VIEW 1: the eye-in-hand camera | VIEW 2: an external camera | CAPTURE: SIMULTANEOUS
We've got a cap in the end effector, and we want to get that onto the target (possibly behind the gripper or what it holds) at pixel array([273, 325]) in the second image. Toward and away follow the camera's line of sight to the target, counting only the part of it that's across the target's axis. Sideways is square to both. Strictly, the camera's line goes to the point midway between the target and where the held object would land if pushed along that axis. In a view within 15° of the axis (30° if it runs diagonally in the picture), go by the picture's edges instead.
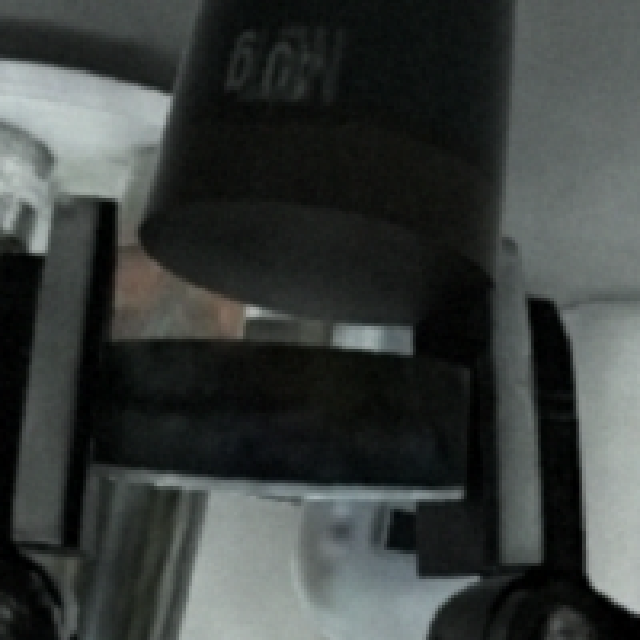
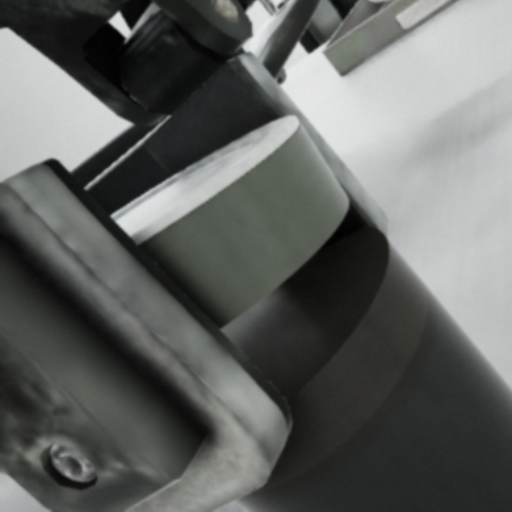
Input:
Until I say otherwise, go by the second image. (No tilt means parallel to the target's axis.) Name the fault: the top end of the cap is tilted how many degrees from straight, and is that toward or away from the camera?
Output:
3 degrees away from the camera
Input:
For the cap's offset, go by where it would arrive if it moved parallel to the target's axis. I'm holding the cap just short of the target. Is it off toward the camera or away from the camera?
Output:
It's off toward the camera.
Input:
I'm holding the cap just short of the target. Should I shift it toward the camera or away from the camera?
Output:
I should shift it away from the camera.
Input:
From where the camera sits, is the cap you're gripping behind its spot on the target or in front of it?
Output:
In front
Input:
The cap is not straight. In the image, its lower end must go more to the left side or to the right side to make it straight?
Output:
right
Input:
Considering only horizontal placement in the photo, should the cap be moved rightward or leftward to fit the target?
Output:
It should be moved rightward.
